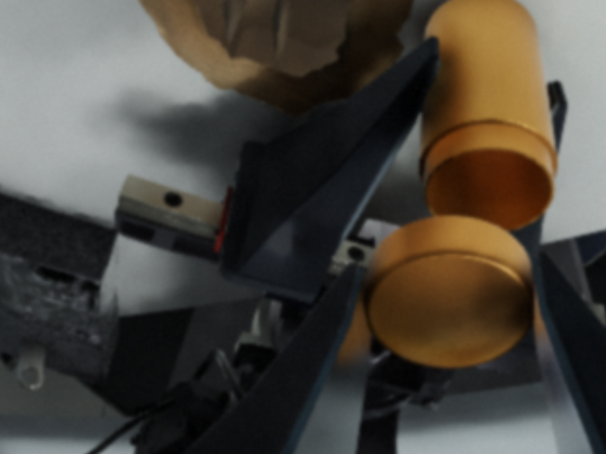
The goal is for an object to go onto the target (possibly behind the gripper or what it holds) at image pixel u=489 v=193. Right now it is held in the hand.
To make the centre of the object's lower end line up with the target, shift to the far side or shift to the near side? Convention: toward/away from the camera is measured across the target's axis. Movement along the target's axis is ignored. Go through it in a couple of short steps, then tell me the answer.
Leading end at (449, 279), target at (489, 193)
Gap along the axis ≈ 27.7 mm
Pushed straight on, it lands at (450, 179)
Its miss has a component of 15.7 px to the near side
Scale that way ≈ 2.91 px/mm
Offset = 15.7 / 2.91 = 5.4 mm
So: far side
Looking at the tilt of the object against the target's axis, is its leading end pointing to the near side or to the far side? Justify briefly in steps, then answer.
If it were straight, the object would be seen about 55° from end-on
It's seen about 43° from end-on
Its tail end leans 55 - 43 = 12° to the near side, so its leading end points to the far side
So: far side
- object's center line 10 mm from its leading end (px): (449, 314)
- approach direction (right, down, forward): [0.04, -0.64, 0.76]
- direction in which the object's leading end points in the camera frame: [0.04, -0.47, 0.88]
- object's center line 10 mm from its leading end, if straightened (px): (449, 321)
